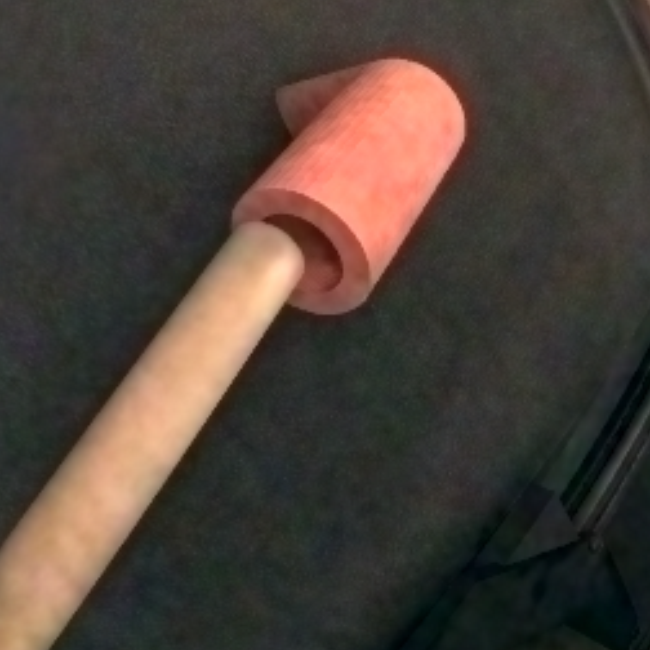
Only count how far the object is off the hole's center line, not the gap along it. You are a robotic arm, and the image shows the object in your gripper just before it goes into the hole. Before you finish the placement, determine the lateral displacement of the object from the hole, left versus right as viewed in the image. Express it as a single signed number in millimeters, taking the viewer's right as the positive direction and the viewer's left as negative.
-5 mm
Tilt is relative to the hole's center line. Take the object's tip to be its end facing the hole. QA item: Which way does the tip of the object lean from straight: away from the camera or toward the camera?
The tip leans 6° toward the camera.
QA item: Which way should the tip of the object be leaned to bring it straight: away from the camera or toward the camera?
The tip should be leaned 6° away from the camera.
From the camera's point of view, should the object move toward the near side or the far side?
Toward the far side.
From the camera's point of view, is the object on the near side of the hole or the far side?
The near side.
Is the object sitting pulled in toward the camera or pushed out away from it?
Pulled in toward the camera, 2 mm.
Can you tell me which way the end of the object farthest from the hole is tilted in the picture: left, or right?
Right
